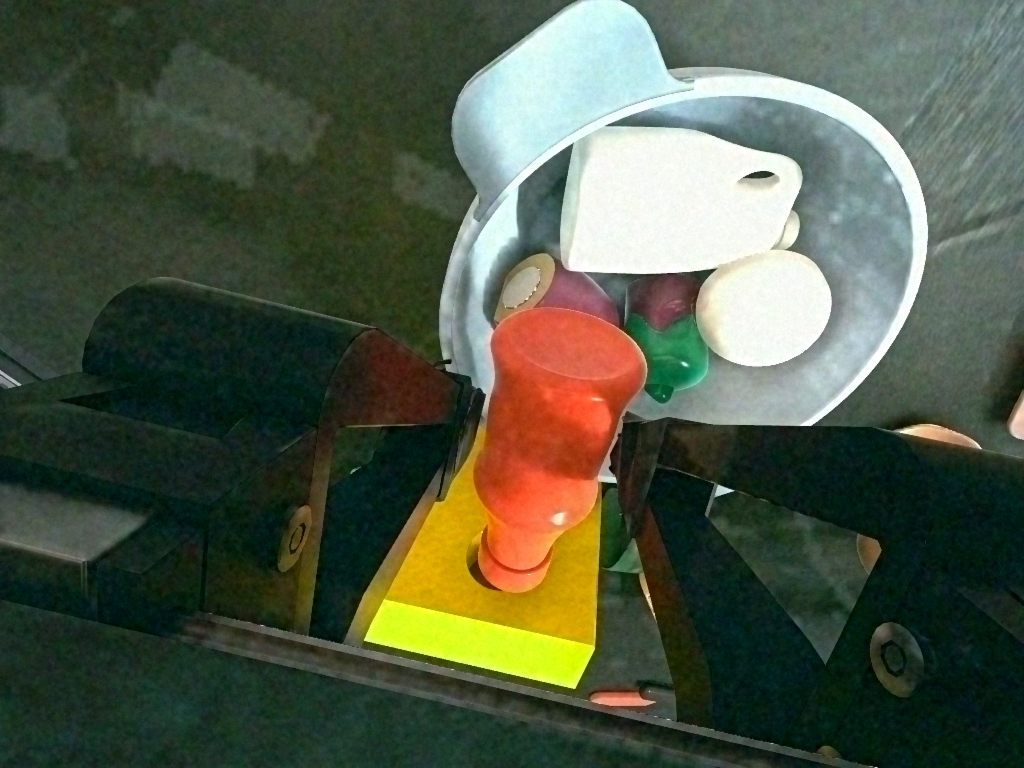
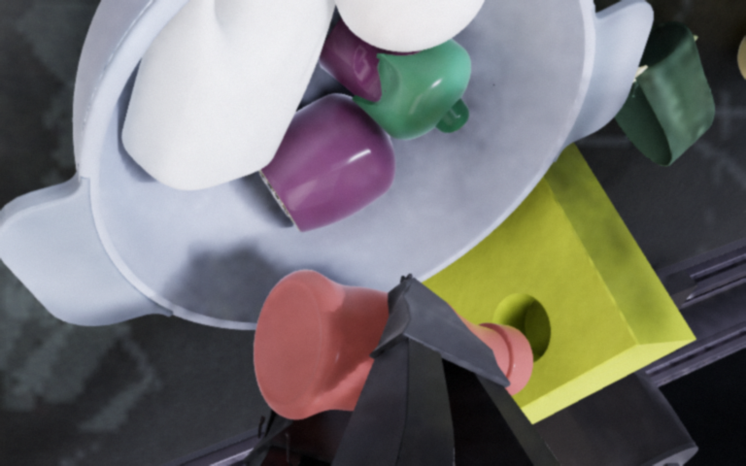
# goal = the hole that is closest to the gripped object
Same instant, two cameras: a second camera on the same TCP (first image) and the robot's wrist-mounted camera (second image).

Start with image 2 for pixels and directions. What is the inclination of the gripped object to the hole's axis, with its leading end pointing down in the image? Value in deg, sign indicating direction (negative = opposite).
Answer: 6.6

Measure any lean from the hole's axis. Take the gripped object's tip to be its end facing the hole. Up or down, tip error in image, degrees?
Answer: Down 6.6°

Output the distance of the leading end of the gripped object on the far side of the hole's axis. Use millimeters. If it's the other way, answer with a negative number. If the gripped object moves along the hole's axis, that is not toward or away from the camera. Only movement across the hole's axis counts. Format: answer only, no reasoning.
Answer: -8.8

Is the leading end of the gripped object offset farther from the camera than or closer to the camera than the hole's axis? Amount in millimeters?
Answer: 8.8 mm closer

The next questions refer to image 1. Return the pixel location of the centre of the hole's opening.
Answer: (500, 557)

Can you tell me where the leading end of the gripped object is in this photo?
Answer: (512, 561)

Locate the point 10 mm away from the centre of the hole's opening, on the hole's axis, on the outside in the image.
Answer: (502, 541)

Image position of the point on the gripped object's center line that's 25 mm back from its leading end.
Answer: (527, 505)

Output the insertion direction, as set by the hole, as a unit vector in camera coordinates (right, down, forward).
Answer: [-0.08, 0.75, 0.65]

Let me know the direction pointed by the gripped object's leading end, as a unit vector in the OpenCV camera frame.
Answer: [-0.16, 0.80, 0.58]

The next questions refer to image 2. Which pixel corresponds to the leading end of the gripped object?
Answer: (506, 360)

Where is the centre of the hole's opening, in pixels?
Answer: (520, 328)

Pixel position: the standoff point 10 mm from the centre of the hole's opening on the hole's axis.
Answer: (500, 329)

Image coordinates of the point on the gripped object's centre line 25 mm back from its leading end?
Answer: (447, 355)

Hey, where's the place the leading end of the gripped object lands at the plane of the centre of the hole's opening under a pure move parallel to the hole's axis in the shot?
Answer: (546, 356)

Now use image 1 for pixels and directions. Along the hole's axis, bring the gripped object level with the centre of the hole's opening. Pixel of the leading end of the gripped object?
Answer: (507, 594)
